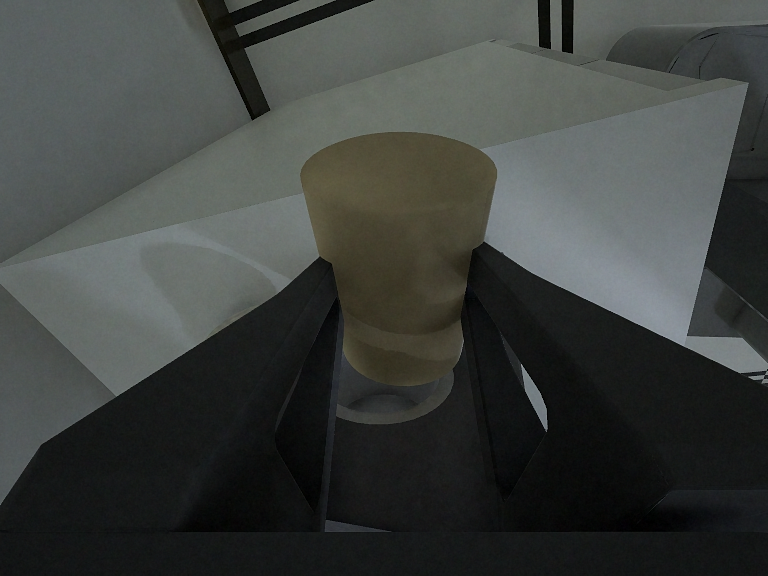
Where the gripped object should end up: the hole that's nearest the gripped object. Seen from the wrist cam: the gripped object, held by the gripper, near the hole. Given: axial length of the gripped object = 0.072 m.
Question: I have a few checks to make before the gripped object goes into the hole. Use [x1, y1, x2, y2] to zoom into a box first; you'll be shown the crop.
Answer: [200, 80, 600, 480]
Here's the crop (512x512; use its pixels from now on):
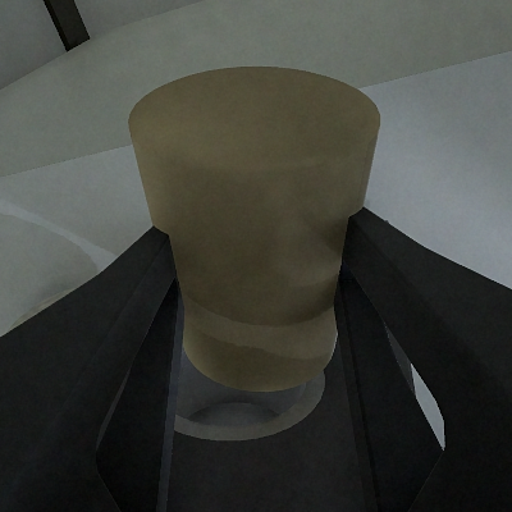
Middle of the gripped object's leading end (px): [258, 338]
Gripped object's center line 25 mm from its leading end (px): [257, 282]
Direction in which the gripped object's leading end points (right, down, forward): [0.04, 0.67, 0.75]
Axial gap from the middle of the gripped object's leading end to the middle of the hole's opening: 10 mm
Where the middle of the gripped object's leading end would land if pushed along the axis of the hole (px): [258, 363]

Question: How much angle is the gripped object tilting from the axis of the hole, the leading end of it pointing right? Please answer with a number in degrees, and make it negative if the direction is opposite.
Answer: 0

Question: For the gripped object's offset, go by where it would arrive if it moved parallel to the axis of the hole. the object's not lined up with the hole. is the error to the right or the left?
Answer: to the right

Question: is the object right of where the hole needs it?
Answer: yes

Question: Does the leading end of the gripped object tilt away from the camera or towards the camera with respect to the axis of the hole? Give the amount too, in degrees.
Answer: 13° away

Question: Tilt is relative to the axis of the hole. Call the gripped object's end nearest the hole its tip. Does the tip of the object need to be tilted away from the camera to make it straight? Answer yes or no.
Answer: no

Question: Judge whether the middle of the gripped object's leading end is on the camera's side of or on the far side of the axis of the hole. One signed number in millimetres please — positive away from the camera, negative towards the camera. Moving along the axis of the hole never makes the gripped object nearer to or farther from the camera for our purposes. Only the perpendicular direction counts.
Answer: 4

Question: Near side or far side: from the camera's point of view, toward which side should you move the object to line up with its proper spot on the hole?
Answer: Near side
